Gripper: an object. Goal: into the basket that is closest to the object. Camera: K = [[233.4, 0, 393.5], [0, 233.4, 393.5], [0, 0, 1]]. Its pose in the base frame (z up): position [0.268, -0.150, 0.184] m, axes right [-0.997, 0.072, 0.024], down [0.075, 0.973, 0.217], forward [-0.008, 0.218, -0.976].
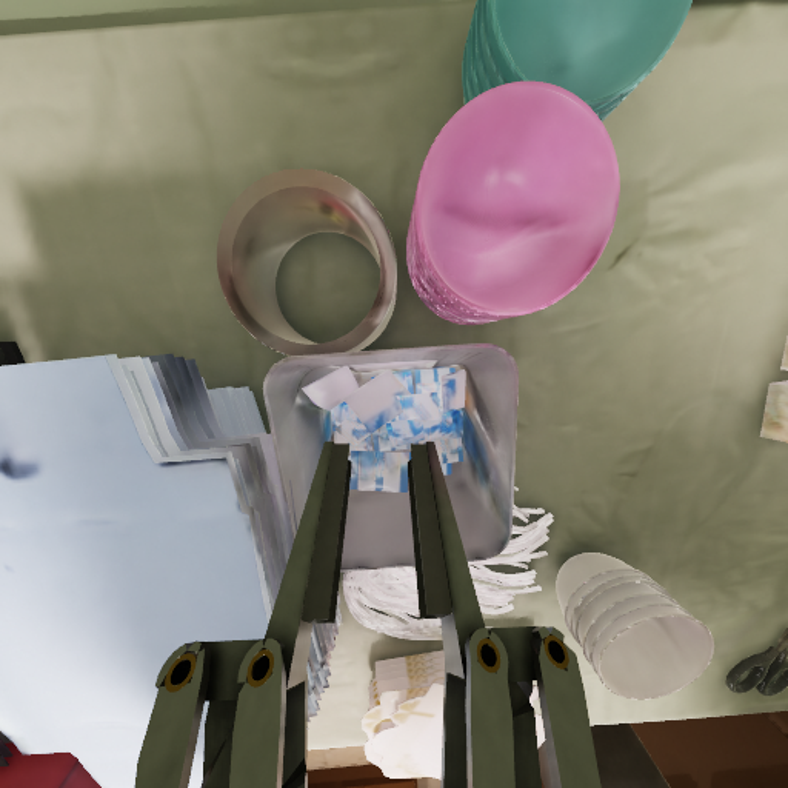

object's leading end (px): (379, 470)
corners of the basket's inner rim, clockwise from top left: (261, 363), (516, 344), (507, 556), (302, 572)
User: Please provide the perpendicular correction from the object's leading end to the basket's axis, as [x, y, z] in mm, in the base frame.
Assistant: [-10.0, 3.7, 0.0]
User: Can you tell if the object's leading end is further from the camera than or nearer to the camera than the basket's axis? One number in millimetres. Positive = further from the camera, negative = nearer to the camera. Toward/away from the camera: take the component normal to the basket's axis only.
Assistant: -3.0
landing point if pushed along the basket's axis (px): (379, 466)
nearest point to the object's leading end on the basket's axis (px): (398, 474)
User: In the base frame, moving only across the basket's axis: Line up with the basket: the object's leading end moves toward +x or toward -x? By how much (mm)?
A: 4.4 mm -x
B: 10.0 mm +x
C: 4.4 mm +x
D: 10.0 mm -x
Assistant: D
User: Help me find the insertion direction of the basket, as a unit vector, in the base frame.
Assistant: [0.00, 0.00, -1.00]
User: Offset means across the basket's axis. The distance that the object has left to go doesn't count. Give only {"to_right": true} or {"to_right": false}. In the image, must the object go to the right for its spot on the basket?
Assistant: {"to_right": true}
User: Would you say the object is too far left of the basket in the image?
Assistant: Yes
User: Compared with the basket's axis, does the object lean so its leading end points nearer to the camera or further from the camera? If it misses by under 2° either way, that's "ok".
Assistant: further
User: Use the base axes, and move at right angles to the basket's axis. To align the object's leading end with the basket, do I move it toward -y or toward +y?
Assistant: +y
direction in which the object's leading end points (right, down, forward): [-0.01, -0.10, 1.00]
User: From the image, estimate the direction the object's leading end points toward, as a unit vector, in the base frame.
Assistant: [-0.01, 0.12, -0.99]
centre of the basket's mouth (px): (398, 470)
